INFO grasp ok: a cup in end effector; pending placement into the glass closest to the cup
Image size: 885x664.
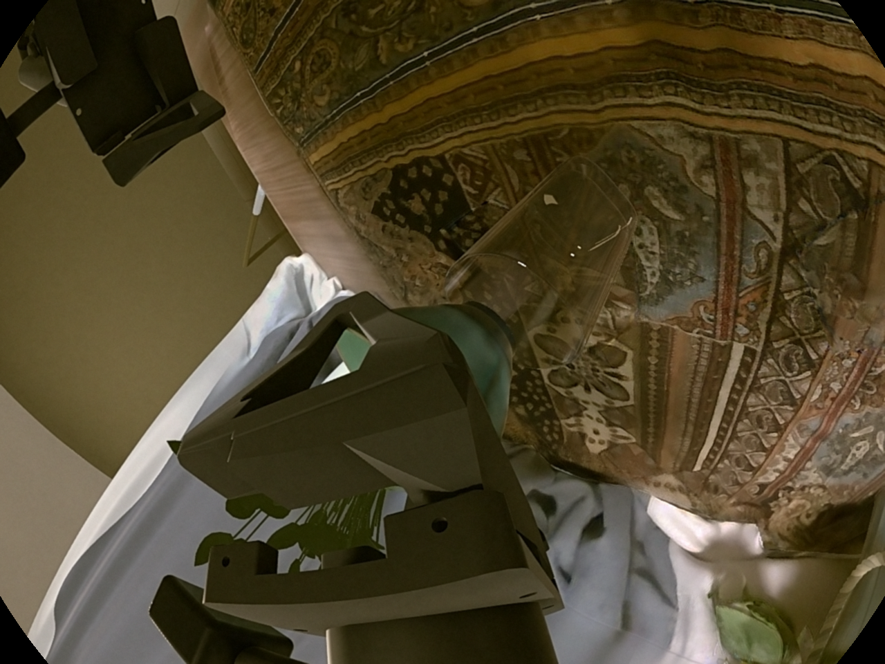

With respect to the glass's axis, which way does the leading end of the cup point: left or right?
right

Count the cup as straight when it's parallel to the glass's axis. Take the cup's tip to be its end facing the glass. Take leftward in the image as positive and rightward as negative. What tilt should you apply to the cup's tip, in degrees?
8°

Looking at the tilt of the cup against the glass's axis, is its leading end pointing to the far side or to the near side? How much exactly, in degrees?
1° to the far side

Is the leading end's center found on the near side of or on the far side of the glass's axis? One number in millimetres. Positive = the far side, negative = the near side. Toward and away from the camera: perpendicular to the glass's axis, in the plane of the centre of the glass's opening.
+7.7

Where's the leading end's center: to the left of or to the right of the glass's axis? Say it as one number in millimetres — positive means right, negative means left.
-4.6

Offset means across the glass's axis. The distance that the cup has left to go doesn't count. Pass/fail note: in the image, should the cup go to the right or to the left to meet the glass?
To the right
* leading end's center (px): [486, 330]
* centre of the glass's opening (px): [508, 317]
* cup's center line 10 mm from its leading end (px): [472, 344]
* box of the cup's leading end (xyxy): [458, 300, 516, 359]
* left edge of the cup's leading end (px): [459, 306]
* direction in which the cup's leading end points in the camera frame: [0.68, -0.60, 0.42]
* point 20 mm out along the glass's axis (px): [485, 350]
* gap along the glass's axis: 7.8 mm
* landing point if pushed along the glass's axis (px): [495, 319]
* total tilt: 8°
